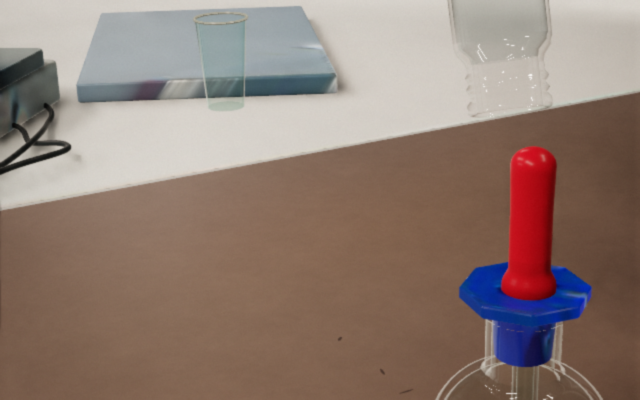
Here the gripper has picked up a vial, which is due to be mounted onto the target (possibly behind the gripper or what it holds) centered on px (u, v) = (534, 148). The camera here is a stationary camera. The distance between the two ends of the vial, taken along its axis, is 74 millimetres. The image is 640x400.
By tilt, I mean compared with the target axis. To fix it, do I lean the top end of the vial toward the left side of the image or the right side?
Right side
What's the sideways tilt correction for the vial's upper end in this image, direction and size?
Right, 8°
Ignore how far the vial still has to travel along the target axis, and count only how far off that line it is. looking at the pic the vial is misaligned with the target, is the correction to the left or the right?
to the right
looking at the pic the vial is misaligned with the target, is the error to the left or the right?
to the left
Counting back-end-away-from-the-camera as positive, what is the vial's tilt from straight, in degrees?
12 degrees
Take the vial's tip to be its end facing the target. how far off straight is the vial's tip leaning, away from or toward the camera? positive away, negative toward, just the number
-12°
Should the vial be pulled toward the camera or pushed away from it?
pushed
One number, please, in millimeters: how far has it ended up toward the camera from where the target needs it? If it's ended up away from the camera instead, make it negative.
+3 mm
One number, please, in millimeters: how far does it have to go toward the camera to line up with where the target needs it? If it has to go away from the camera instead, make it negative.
-3 mm
